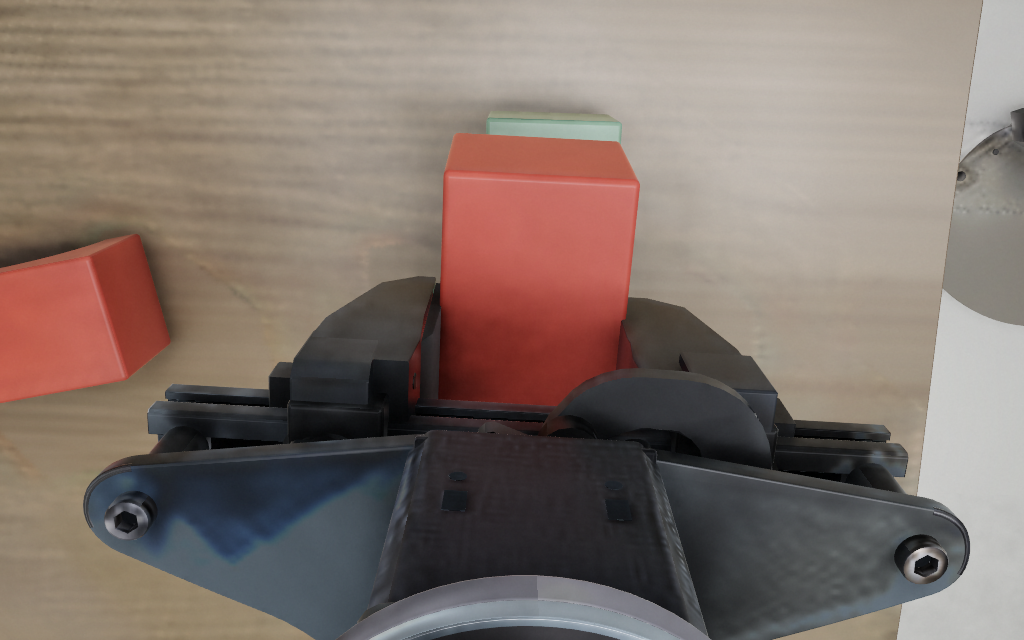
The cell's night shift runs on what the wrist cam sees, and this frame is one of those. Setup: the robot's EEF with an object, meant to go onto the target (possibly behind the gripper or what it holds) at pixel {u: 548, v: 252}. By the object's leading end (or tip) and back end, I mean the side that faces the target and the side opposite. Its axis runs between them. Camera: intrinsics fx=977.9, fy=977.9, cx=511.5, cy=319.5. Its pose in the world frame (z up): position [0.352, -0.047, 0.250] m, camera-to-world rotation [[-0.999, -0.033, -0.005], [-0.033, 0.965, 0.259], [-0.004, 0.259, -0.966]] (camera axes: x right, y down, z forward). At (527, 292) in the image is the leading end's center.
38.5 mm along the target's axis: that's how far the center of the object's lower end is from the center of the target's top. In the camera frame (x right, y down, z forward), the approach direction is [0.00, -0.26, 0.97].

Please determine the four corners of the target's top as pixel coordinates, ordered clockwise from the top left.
(485, 115), (624, 120), (608, 378), (478, 374)
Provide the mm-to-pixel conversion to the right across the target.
4.4
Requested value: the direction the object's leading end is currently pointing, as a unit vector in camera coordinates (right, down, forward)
[0.00, -0.38, 0.93]
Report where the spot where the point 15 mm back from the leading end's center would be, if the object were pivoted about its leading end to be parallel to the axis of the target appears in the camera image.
(528, 312)
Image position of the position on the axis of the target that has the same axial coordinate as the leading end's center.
(555, 290)
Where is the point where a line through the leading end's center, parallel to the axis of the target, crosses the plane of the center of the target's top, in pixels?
(525, 253)
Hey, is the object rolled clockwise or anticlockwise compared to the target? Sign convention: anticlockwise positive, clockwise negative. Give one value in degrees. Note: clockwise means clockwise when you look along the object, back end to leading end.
-1
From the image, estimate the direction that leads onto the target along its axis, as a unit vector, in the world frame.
[0.00, 0.00, -1.00]
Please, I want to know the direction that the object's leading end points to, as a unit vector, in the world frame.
[0.01, -0.13, -0.99]
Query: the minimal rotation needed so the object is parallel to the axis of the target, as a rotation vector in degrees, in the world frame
[7, 1, 0]
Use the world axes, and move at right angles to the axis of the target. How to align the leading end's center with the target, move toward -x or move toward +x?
-x
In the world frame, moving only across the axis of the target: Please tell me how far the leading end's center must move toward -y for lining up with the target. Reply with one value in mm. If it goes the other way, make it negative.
1
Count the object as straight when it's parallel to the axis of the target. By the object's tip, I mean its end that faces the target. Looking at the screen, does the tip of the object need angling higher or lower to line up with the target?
Lower
